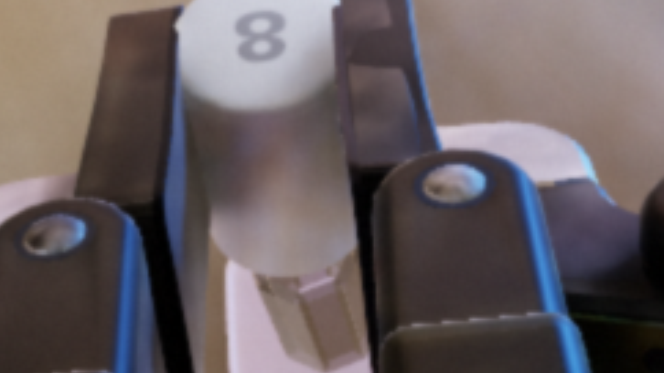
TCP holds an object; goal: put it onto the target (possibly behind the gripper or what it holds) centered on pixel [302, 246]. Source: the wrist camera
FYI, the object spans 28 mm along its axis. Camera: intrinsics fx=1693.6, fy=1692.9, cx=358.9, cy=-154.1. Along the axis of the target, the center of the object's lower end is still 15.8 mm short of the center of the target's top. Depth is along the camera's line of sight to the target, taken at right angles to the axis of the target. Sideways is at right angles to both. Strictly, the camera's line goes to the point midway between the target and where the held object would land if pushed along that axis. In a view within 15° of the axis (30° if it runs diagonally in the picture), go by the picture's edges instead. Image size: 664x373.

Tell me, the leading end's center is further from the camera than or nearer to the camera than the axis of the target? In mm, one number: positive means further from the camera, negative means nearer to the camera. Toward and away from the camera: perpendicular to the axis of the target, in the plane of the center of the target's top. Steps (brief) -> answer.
Leading end at x=290, y=203, target at x=302, y=246
Gap along the axis ≈ 15.8 mm
Pushed straight on, it lands at x=310, y=258
Its miss has a component of 13.9 px nearer to the camera
Scale that way ≈ 8.41 px/mm
Offset = 13.9 / 8.41 = 1.7 mm
So: -1.7
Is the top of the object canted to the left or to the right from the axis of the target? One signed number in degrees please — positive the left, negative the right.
-6
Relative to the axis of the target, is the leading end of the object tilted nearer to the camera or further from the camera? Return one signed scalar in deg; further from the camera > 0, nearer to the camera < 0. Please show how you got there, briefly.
If it were straight, the object would be seen about 24° from end-on
It's seen about 34° from end-on
Its top leans 34 - 24 = 10° further from the camera, so its leading end points nearer to the camera
So: -10
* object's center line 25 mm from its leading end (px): x=263, y=53
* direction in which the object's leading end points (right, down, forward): [0.07, 0.71, 0.70]
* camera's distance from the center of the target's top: 19.6 cm
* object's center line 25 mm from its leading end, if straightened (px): x=252, y=97
